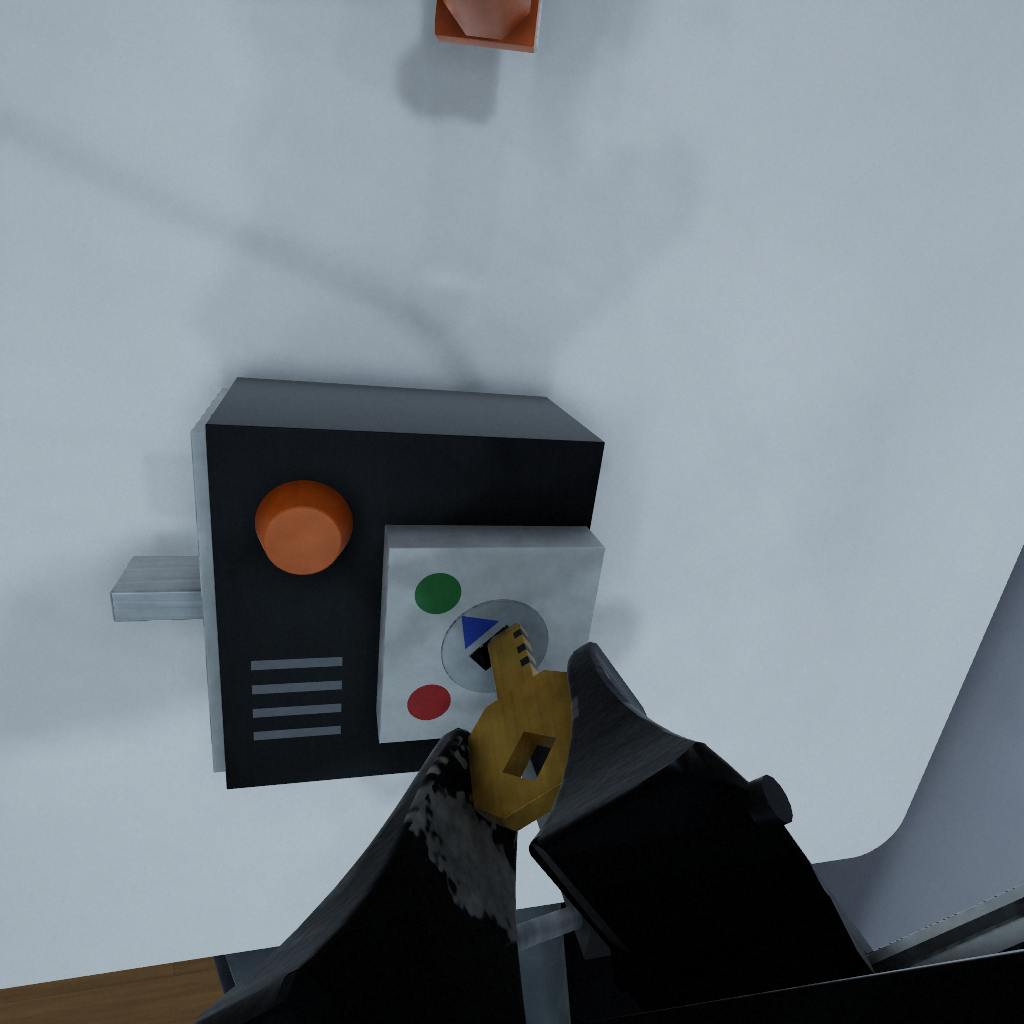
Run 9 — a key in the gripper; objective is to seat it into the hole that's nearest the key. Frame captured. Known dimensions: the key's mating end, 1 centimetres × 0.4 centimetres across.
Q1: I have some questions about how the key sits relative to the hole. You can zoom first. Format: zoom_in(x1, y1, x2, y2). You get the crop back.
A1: zoom_in(400, 490, 660, 750)
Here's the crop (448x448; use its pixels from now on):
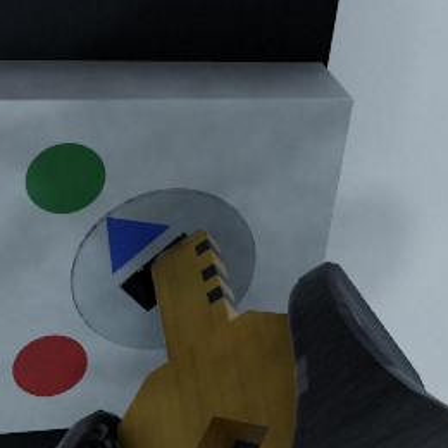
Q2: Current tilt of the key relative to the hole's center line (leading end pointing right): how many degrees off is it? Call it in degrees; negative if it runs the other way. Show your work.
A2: Leading end at [182, 245]
30 mm back along its center line: [214, 384]
If it were straight, that would be at [238, 376]
The difference has a component of 24.7 px left
At about 7.98 px/mm, that's 24.7 / 7.98 = 3.1 mm
Its rear end leans asin(3.1 / 30) = 6° that way, so its leading end points right
Final answer: 6
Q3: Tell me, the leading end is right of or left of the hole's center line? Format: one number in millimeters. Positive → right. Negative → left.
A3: 3.9
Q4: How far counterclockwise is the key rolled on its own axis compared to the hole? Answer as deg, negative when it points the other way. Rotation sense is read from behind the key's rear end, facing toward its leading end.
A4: -3
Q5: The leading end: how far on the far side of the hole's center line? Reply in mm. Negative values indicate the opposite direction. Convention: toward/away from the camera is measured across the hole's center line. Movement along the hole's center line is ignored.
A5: -8.0
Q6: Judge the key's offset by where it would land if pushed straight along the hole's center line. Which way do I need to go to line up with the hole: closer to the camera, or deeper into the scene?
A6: Deeper into the scene.
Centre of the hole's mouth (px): [165, 272]
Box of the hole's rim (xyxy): [124, 236, 205, 306]
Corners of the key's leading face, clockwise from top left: [152, 255], [201, 222], [212, 235], [163, 268]
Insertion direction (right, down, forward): [-0.24, -0.38, 0.89]
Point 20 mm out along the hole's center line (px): [196, 352]
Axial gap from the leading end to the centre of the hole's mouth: 6.2 mm
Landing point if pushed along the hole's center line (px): [172, 223]
